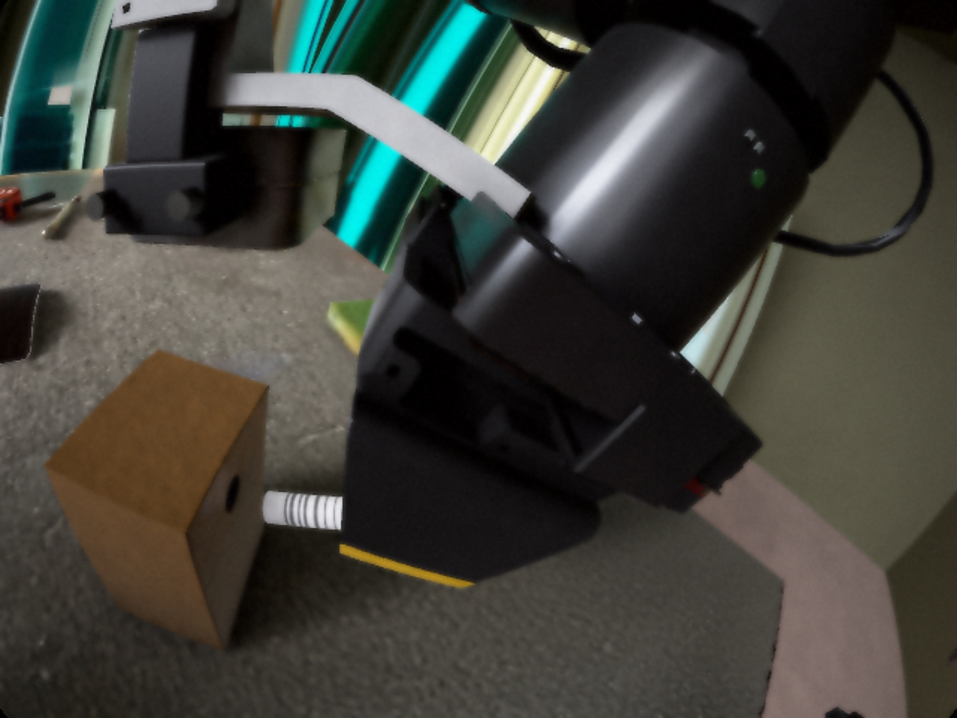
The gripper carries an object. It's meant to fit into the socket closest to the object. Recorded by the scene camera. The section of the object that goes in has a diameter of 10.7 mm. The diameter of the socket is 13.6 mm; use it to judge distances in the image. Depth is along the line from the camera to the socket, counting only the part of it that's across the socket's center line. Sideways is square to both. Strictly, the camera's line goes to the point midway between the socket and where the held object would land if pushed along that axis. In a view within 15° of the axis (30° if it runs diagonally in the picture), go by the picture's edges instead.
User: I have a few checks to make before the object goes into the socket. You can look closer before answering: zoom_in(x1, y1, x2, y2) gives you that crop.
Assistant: zoom_in(150, 420, 330, 600)
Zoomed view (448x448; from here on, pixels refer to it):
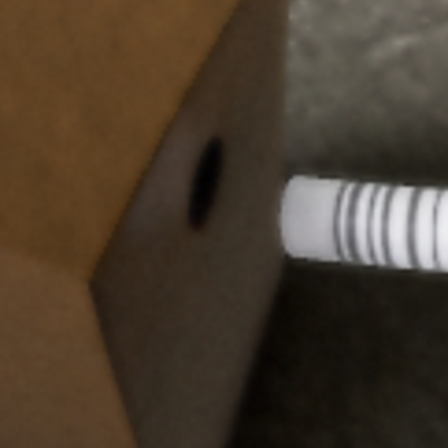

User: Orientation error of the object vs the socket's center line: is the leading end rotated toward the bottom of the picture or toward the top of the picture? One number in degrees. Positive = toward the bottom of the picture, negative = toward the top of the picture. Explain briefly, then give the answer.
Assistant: Leading end at (294, 216)
20 mm back along its center line: (436, 229)
If it were straight, that would be at (436, 255)
The difference has a component of 24.9 px toward the top of the picture
At about 7.42 px/mm, that's 24.9 / 7.42 = 3.4 mm
Its rear end leans asin(3.4 / 20) = 10° that way, so its leading end points toward the bottom of the picture
Answer: 10

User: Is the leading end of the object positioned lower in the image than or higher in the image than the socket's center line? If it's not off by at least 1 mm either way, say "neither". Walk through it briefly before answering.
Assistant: Leading end at (294, 216), socket at (205, 184)
Gap along the axis ≈ 13.0 mm
Pushed straight in, it lands at (206, 187)
Its miss has a component of 3.7 px toward the bottom of the picture
Scale that way ≈ 7.3 px/mm
Offset = 3.7 / 7.3 = 0.5 mm
Answer: neither

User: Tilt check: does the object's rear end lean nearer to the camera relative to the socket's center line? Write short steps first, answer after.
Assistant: If it were straight, the object would be seen about 80° from end-on
It's seen about 70° from end-on
Its rear end leans 80 - 70 = 10° nearer to the camera, so its leading end points further from the camera
Answer: Yes
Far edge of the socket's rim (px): (217, 188)
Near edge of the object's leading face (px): (280, 213)
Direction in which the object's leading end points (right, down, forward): [-0.99, -0.04, -0.15]
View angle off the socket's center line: 75°
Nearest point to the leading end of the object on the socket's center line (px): (294, 212)
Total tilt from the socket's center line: 14°
